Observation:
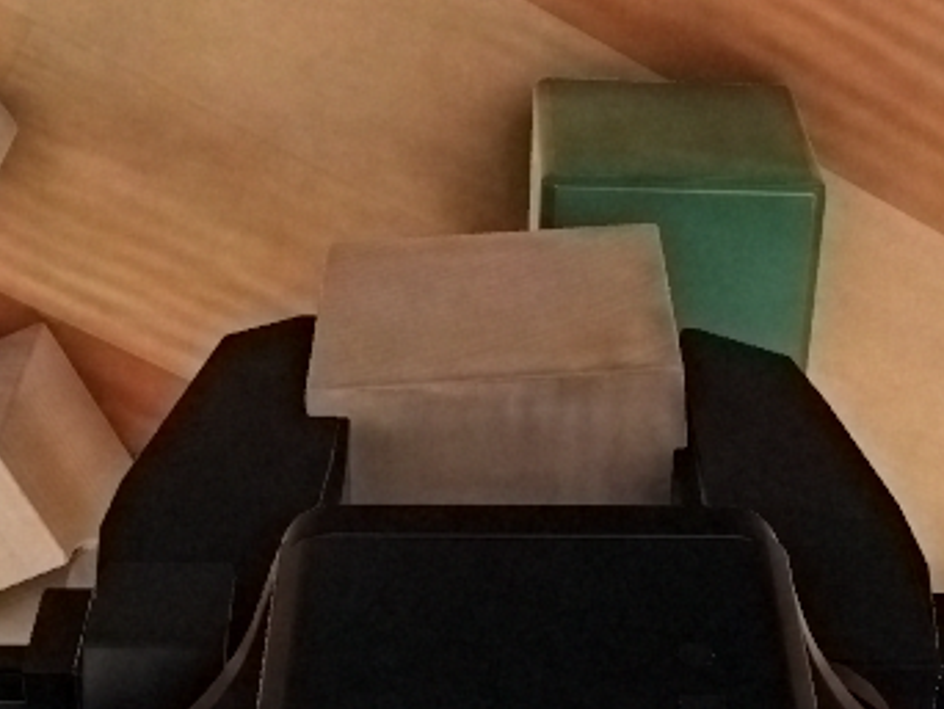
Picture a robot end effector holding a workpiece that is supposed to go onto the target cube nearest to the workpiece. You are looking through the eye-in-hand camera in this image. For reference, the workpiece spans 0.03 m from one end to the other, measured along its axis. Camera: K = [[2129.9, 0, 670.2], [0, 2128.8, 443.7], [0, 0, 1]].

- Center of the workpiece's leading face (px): (504, 371)
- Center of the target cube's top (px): (676, 312)
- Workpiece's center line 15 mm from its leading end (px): (505, 449)
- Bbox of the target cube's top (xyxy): [531, 175, 830, 438]
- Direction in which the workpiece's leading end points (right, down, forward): [-0.08, -0.48, 0.87]
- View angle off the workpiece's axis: 27°
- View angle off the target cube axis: 27°
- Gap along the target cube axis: 18 mm
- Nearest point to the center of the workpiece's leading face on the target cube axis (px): (691, 396)
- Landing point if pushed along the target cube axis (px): (502, 287)
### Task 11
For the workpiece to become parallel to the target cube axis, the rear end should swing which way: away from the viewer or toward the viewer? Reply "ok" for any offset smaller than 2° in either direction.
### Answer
ok
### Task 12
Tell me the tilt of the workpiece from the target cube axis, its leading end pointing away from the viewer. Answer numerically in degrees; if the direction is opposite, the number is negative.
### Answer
+1
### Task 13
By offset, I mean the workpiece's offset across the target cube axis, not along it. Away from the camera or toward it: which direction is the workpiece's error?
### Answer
Toward the camera.
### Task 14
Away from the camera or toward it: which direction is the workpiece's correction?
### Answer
Away from the camera.
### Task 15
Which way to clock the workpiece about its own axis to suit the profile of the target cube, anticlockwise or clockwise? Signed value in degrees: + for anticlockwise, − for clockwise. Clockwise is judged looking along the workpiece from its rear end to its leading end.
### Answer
-6
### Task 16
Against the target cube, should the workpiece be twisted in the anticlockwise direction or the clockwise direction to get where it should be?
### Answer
clockwise
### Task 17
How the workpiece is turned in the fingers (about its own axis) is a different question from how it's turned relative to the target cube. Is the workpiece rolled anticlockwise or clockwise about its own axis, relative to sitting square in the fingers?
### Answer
Anticlockwise
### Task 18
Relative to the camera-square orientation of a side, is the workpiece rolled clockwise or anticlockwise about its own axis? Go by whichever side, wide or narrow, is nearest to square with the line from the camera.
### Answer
Anticlockwise
